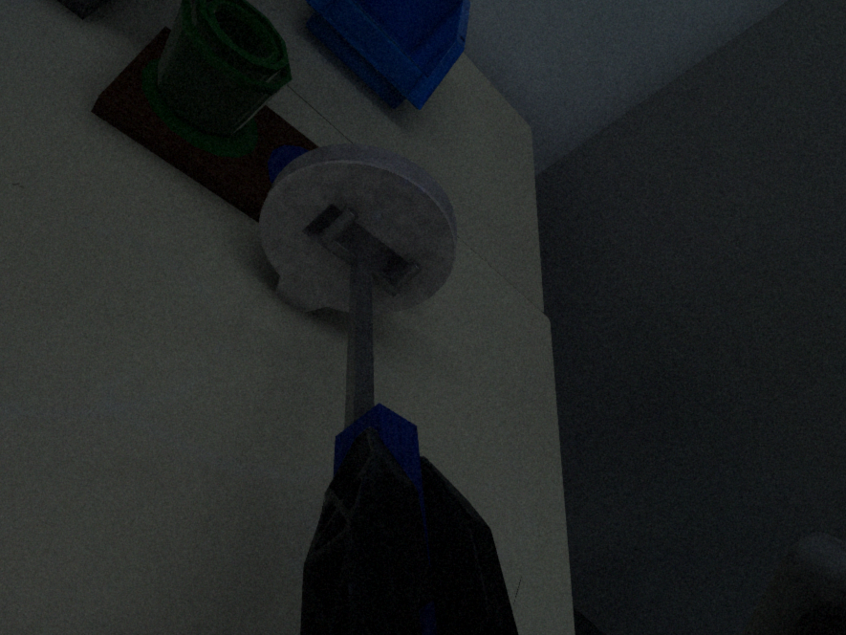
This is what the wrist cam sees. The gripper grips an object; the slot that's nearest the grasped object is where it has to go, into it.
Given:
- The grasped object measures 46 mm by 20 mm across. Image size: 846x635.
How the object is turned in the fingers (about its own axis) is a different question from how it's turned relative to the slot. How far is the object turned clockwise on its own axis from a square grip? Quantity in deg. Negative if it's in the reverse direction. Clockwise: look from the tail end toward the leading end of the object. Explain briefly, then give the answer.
Across its leading end, its midline runs from [333, 219] to [407, 278]
Square in the fingers, that would run from [333, 219] to [407, 278]
So it's rolled about 0°
=> 0

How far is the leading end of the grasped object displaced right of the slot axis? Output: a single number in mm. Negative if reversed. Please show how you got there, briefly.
Leading end at [372, 250], slot at [357, 248]
Gap along the axis ≈ 7.2 mm
Pushed straight in, it lands at [374, 240]
Its miss has a component of 14.6 px right
Scale that way ≈ 2.12 px/mm
Offset = 14.6 / 2.12 = 6.9 mm
=> 6.9

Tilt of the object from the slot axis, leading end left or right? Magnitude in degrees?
6° left

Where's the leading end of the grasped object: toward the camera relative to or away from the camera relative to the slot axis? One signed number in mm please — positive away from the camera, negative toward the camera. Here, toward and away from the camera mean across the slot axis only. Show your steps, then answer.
Leading end at [372, 250], slot at [357, 248]
Gap along the axis ≈ 7.2 mm
Pushed straight in, it lands at [374, 240]
Its miss has a component of 11.8 px toward the camera
Scale that way ≈ 1.6 px/mm
Offset = 11.8 / 1.6 = 7.4 mm
=> -7.4

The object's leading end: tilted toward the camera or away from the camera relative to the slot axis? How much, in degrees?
11° away

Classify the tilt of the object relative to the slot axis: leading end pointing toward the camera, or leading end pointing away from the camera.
Away
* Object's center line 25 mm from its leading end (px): [372, 280]
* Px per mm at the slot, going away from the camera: 1.6
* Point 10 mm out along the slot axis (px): [354, 262]
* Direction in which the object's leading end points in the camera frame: [-0.07, -0.61, 0.79]
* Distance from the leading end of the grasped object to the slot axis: 10.1 mm
